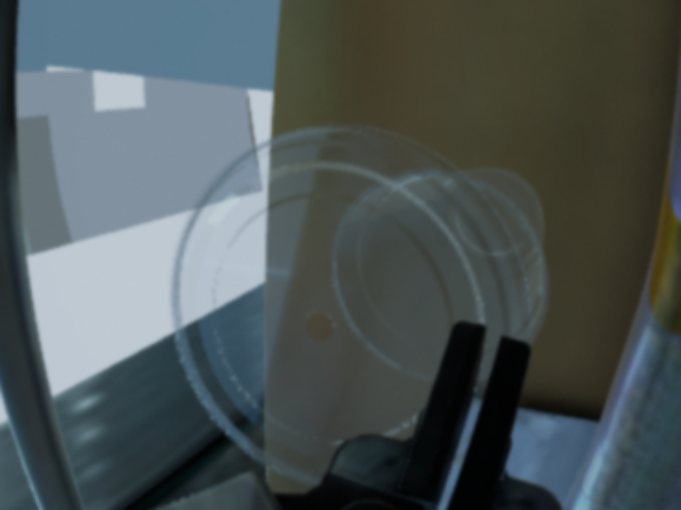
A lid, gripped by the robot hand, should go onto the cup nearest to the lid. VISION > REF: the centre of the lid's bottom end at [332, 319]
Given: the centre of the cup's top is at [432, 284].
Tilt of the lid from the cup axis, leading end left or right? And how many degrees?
left, 6°
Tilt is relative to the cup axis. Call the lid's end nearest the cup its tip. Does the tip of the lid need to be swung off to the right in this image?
Yes.
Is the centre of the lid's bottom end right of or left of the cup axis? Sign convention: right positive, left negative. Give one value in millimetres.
1.8
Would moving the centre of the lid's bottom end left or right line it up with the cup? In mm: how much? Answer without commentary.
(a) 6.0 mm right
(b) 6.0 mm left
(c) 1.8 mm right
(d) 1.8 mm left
d
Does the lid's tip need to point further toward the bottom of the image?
No
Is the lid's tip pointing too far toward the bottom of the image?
Yes
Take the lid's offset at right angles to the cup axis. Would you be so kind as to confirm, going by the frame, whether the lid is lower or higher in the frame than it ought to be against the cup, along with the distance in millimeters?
Higher, 21.7 mm
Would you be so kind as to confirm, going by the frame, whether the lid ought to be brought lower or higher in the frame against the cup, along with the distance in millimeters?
Lower, 21.7 mm
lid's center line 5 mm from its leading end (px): [324, 323]
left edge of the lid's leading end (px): [178, 284]
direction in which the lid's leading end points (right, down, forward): [0.32, 0.05, 0.95]
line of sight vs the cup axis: 29°
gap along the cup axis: 81.3 mm
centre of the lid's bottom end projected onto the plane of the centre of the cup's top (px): [438, 231]
